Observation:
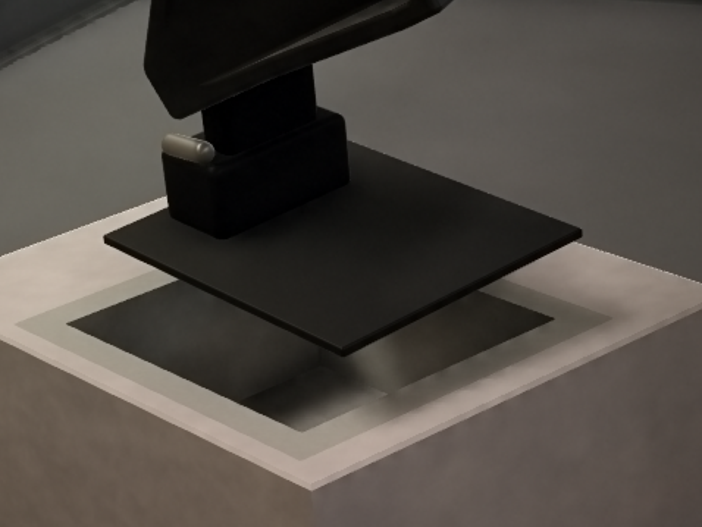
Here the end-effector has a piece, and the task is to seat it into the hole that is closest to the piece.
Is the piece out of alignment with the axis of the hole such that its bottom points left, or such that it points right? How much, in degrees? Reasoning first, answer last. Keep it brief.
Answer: Bottom at (338, 240)
30 mm back along its center line: (323, 96)
If it were straight, that would be at (324, 91)
The difference has a component of 1.4 px left
At about 5.4 px/mm, that's 1.4 / 5.4 = 0.3 mm
Its tail end leans asin(0.3 / 30) = 1° that way, so its bottom points right
Answer: 1 degree right
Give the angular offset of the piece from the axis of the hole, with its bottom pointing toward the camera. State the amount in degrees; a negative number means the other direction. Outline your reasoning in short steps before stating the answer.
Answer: If it were straight, the piece would be seen about 68° from end-on
It's seen about 64° from end-on
Its tail end leans 68 - 64 = 4° toward the camera, so its bottom points away from the camera
Answer: -4
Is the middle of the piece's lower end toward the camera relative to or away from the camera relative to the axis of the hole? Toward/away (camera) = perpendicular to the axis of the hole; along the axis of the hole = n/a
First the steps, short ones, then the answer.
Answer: Bottom at (338, 240), hole at (305, 321)
Gap along the axis ≈ 14.9 mm
Pushed straight in, it lands at (344, 312)
Its miss has a component of 5.4 px away from the camera
Scale that way ≈ 2.08 px/mm
Offset = 5.4 / 2.08 = 2.6 mm
Answer: away
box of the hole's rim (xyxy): [65, 229, 556, 432]
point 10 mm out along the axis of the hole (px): (300, 273)
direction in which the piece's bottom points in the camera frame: [0.11, 0.88, 0.46]
